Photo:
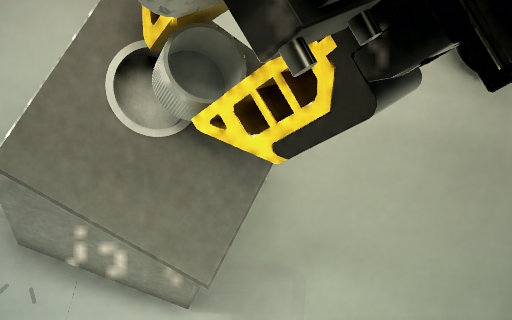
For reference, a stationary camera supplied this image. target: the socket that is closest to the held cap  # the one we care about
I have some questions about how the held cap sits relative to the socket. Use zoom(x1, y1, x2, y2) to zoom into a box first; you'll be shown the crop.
zoom(70, 0, 290, 220)
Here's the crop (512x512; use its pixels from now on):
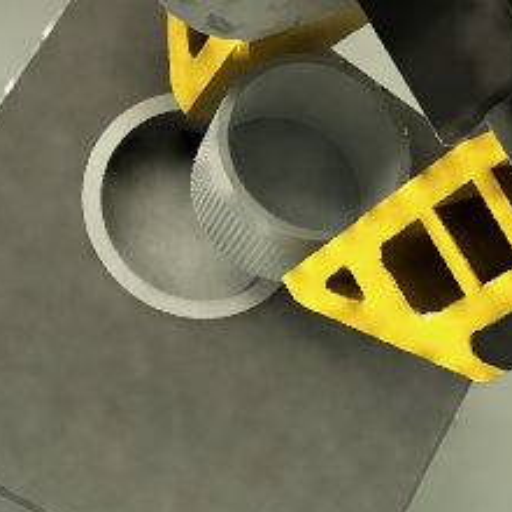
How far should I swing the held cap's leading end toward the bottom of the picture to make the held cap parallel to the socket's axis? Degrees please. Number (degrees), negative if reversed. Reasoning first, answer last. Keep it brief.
Leading end at [279, 197]
10 mm back along its center line: [297, 172]
If it were straight, that would be at [301, 181]
The difference has a component of 9.4 px toward the top of the picture
At about 6.92 px/mm, that's 9.4 / 6.92 = 1.4 mm
Its rear end leans asin(1.4 / 10) = 8° that way, so its leading end points toward the bottom of the picture
Answer: -8
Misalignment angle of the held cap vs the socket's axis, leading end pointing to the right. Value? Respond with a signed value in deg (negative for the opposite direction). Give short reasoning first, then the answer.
Leading end at [279, 197]
10 mm back along its center line: [297, 172]
If it were straight, that would be at [301, 181]
The difference has a component of 3.9 px to the left
At about 6.77 px/mm, that's 3.9 / 6.77 = 0.6 mm
Its rear end leans asin(0.6 / 10) = 3° that way, so its leading end points to the right
Answer: +3
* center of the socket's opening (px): [199, 204]
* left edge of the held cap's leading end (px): [189, 190]
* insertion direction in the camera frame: [-0.41, 0.10, 0.91]
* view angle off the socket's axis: 19°
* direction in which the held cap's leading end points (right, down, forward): [-0.35, 0.24, 0.91]
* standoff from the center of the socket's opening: 9.3 mm
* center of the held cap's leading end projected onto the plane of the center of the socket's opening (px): [261, 210]
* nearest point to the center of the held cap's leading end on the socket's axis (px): [215, 191]
